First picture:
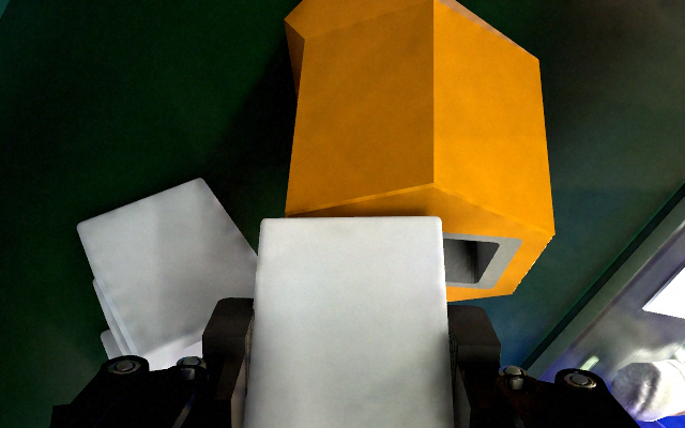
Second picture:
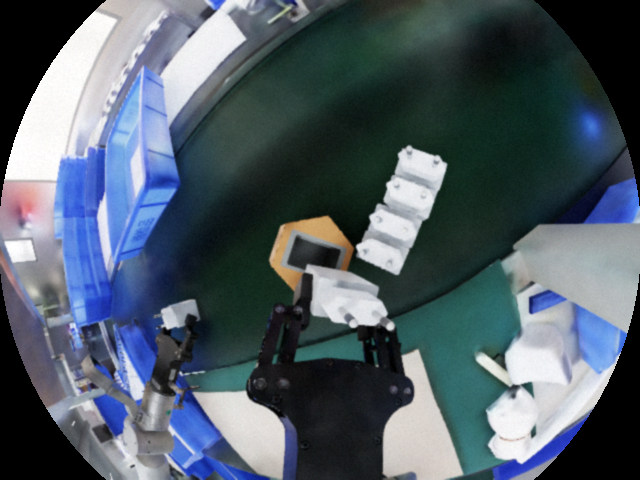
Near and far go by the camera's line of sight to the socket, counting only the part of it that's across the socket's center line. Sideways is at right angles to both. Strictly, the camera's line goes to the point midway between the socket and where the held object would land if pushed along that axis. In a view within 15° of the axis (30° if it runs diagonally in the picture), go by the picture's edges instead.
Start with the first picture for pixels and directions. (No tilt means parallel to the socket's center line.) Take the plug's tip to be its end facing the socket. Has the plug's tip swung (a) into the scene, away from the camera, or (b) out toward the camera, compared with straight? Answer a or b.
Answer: a
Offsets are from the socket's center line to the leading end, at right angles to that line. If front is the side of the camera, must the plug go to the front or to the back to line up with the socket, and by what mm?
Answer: To the back, 17.0 mm.
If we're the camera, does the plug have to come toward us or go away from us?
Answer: away from us
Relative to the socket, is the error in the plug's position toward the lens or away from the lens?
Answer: Toward the lens
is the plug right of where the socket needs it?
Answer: no
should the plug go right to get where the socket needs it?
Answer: yes
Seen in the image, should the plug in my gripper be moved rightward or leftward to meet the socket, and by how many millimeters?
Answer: Rightward, 13.0 mm
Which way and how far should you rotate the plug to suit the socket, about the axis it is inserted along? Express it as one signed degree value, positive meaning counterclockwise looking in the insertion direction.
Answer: -7°
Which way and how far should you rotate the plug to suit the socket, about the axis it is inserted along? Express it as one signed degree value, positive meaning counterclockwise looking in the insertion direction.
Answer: -7°
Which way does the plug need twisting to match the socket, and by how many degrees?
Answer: Clockwise, 7°
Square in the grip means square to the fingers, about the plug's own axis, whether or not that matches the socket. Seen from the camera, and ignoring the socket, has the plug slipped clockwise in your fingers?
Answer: No
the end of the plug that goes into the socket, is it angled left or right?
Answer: left
